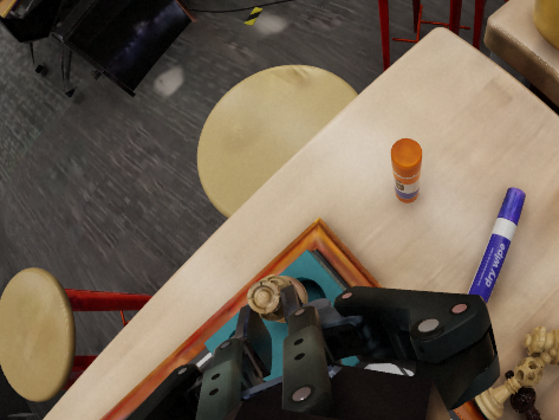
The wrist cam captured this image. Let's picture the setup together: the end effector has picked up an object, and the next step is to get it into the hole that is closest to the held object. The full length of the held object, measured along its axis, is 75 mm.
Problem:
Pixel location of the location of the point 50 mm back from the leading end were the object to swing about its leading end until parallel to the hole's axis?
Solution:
(257, 295)
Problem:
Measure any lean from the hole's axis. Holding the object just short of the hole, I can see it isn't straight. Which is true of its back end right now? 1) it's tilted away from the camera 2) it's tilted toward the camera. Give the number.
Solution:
2
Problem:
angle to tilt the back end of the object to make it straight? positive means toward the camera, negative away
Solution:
-9°
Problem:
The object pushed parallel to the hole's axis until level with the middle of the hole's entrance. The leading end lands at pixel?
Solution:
(288, 299)
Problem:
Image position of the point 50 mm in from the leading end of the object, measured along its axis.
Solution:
(271, 297)
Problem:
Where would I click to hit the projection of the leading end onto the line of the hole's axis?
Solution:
(298, 301)
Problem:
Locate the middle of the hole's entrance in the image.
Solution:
(301, 302)
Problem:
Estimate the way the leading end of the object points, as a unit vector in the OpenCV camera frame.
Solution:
[0.15, 0.12, 0.98]
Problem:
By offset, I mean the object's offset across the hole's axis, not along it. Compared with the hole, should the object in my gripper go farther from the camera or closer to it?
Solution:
It should go closer to the camera.
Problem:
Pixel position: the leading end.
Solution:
(284, 299)
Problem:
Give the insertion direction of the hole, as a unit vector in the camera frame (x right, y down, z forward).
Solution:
[0.31, 0.14, 0.94]
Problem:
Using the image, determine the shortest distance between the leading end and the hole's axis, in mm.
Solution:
9 mm
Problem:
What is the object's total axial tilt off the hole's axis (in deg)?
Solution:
9 degrees
